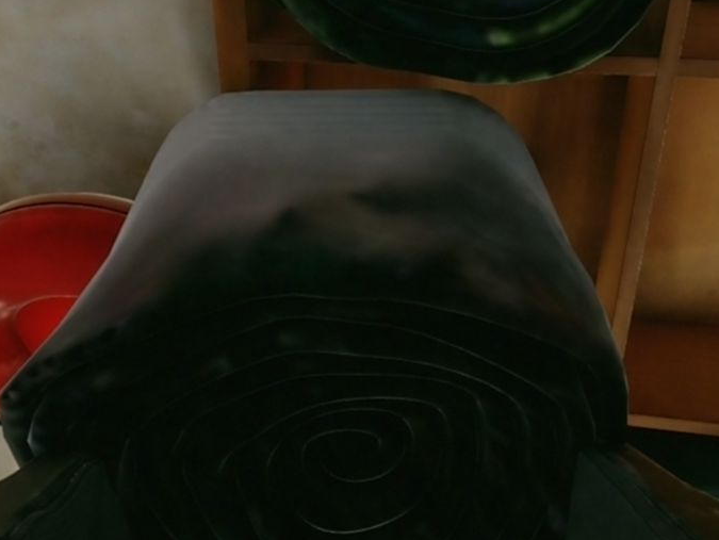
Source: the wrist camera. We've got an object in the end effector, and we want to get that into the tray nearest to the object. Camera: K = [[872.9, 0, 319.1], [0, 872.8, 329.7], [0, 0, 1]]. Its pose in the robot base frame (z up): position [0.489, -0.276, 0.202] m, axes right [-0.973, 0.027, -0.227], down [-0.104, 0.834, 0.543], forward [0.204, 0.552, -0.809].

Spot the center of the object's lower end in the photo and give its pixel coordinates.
(340, 271)

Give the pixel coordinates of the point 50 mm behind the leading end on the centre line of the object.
(338, 424)

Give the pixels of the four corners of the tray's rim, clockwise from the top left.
(248, 57), (661, 75), (597, 411), (270, 372)

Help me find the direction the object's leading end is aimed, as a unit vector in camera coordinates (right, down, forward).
[0.03, -0.57, 0.82]

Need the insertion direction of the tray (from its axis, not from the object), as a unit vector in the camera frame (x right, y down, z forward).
[0.23, -0.54, 0.81]

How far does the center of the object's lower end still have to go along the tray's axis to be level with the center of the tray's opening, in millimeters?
14.5 mm

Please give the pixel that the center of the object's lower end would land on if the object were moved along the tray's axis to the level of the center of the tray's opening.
(353, 240)

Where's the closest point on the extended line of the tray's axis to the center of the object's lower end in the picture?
(427, 279)

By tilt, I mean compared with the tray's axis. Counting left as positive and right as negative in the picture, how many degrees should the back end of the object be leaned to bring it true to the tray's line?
11°

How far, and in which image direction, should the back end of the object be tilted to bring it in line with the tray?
11° to the left

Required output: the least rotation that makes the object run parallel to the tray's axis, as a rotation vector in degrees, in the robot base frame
[1, 12, 0]

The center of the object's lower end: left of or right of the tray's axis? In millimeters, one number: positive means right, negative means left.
-18.0

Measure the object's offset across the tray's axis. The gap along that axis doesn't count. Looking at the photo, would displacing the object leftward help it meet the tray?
No

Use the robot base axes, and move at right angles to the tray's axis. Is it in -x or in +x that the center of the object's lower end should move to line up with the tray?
-x

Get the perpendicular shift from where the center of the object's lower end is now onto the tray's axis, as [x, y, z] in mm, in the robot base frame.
[-18.7, -0.1, 0.0]

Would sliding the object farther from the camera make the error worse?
Yes

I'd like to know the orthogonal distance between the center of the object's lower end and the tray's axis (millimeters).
18.7 mm
